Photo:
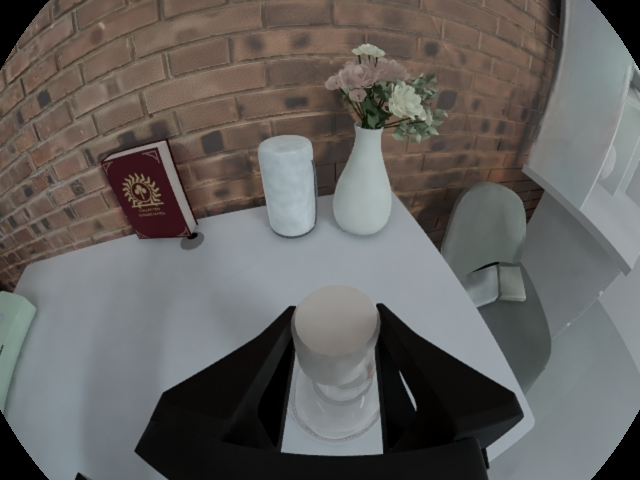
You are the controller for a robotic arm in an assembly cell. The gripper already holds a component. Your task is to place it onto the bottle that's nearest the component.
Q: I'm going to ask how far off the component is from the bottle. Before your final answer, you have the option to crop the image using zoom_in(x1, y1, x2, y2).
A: zoom_in(270, 260, 420, 410)
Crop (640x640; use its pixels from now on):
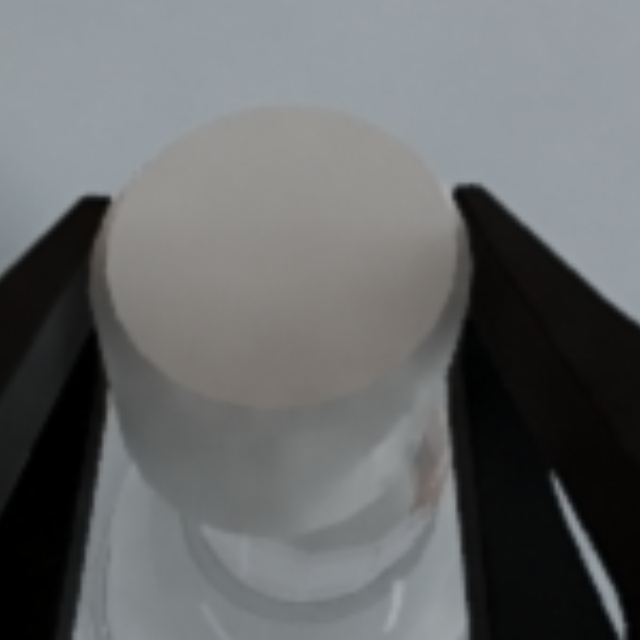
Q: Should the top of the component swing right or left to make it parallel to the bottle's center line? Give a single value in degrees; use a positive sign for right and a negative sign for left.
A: 1
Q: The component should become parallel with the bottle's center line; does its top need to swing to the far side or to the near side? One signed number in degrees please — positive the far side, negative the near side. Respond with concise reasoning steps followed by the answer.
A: Leading end at (275, 382)
20 mm back along its center line: (279, 296)
If it were straight, that would be at (281, 310)
The difference has a component of 14.4 px to the far side
At about 9.12 px/mm, that's 14.4 / 9.12 = 1.6 mm
Its top leans asin(1.6 / 20) = 5° that way, so its leading end points to the near side
Answer: -5
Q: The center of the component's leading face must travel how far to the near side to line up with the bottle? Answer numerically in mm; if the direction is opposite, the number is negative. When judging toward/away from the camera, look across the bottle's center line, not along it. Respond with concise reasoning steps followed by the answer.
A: Leading end at (275, 382), bottle at (323, 437)
Gap along the axis ≈ 9.7 mm
Pushed straight on, it lands at (273, 410)
Its miss has a component of 20.5 px to the far side
Scale that way ≈ 7.63 px/mm
Offset = 20.5 / 7.63 = 2.7 mm
Answer: 2.7
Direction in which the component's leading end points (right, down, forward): [0.03, 0.77, 0.63]
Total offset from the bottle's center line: 6.9 mm
